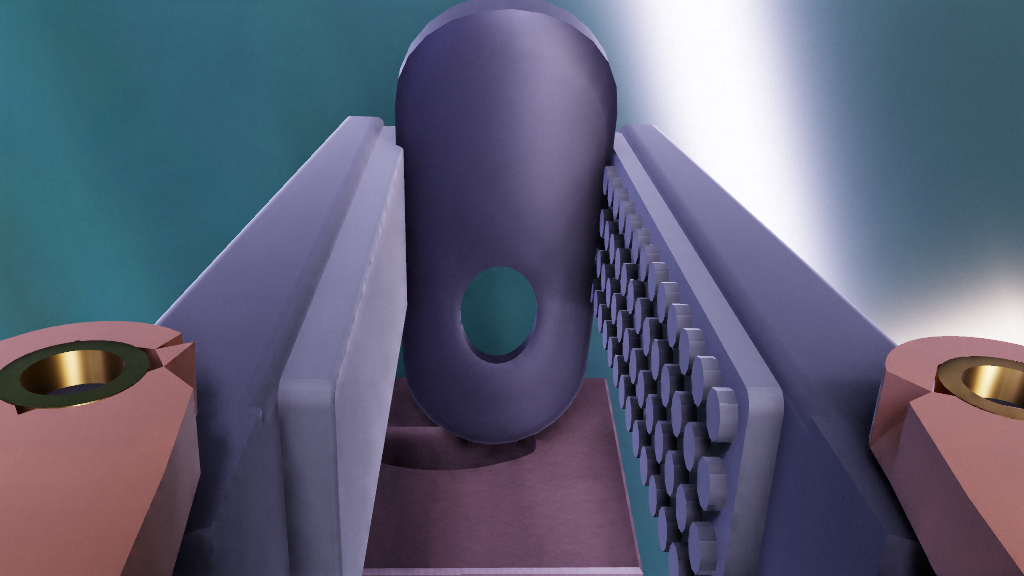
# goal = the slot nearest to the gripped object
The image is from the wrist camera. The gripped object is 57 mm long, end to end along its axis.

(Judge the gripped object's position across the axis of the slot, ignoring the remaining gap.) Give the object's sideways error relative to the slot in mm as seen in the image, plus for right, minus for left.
+7 mm

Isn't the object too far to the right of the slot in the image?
Yes

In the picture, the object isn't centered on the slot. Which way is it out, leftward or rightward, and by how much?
Rightward, 7 mm

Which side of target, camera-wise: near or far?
Far.
